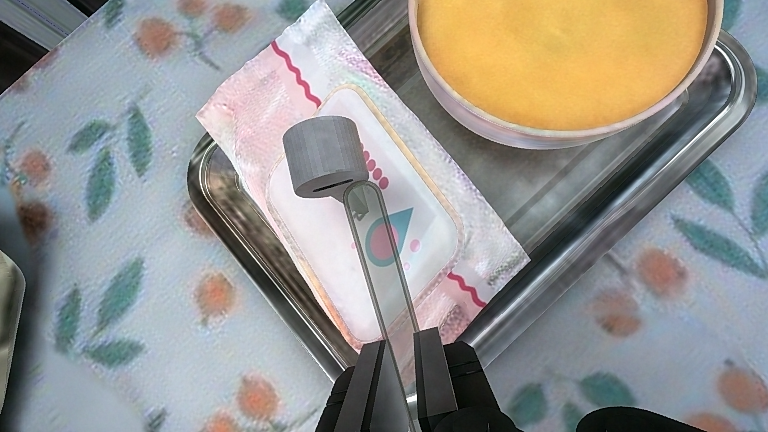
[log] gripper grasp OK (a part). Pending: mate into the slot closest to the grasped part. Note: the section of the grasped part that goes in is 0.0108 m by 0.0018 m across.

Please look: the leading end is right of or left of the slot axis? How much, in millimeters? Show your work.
Leading end at x=357, y=180, slot at x=332, y=185
Gap along the axis ≈ 0.5 mm
Pushed straight in, it lands at x=357, y=179
Its miss has a component of 25.2 px right
Scale that way ≈ 3.73 px/mm
Offset = 25.2 / 3.73 = 6.8 mm
Final answer: 6.8 mm right

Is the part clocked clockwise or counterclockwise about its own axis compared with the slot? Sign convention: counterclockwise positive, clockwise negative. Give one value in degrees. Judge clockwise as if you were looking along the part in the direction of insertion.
-15

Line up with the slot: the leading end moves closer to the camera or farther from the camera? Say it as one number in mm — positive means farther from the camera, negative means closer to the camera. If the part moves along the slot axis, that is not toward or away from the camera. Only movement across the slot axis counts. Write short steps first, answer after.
Leading end at x=357, y=180, slot at x=332, y=185
Gap along the axis ≈ 0.5 mm
Pushed straight in, it lands at x=357, y=179
Its miss has a component of 0.6 px closer to the camera
Scale that way ≈ 1.1 px/mm
Offset = 0.6 / 1.1 = 0.5 mm
Final answer: 0.5

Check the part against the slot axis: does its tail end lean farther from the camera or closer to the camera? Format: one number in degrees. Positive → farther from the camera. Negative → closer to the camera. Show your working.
If it were straight, the part would be seen about 73° from end-on
It's seen about 84° from end-on
Its tail end leans 84 - 73 = 11° farther from the camera, so its leading end points closer to the camera
Final answer: 11

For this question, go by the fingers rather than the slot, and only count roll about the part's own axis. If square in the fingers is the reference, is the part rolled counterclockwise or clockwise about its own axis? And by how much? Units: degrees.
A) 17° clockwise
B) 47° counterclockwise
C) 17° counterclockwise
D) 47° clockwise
A

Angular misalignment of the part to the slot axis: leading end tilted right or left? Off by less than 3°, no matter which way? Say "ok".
ok

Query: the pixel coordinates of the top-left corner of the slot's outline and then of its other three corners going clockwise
x=311, y=190, x=352, y=178, x=354, y=180, x=314, y=192

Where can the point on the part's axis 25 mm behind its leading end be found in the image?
x=382, y=270

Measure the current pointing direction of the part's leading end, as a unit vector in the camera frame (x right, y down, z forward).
[-0.27, -0.96, -0.01]

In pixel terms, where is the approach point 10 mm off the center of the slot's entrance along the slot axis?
x=341, y=221
